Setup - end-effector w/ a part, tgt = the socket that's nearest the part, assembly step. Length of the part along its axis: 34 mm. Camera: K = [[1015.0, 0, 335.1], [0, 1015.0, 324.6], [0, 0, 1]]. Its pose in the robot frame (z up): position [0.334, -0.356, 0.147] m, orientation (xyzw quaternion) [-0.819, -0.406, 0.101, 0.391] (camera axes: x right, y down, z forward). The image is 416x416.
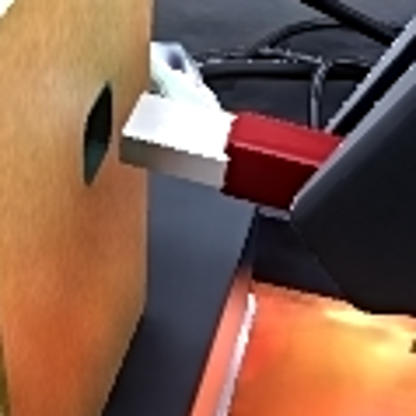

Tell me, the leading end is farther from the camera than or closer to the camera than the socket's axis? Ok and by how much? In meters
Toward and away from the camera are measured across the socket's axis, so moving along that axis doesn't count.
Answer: 0.0020 m farther

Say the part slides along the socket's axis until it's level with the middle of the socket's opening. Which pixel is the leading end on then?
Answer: [105, 121]

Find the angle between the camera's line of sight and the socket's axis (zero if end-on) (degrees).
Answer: 76

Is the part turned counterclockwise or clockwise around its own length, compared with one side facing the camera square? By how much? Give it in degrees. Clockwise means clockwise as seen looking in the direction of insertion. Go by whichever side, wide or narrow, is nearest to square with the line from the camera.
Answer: 35° counterclockwise

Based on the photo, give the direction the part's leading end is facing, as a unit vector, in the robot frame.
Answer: [-0.75, -0.66, 0.06]

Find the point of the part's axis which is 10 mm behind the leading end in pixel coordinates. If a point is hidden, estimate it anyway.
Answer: [228, 151]

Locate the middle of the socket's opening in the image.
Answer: [98, 133]

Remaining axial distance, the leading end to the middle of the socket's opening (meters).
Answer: 0.0025 m

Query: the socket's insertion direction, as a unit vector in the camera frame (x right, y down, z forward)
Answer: [-0.98, -0.20, -0.01]

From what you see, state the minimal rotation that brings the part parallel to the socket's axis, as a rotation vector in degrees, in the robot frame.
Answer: [2, -3, 0]

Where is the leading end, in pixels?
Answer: [130, 126]

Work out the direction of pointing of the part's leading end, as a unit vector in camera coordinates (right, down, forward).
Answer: [-0.97, -0.24, -0.05]

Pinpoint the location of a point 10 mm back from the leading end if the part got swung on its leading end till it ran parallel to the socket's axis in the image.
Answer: [229, 146]
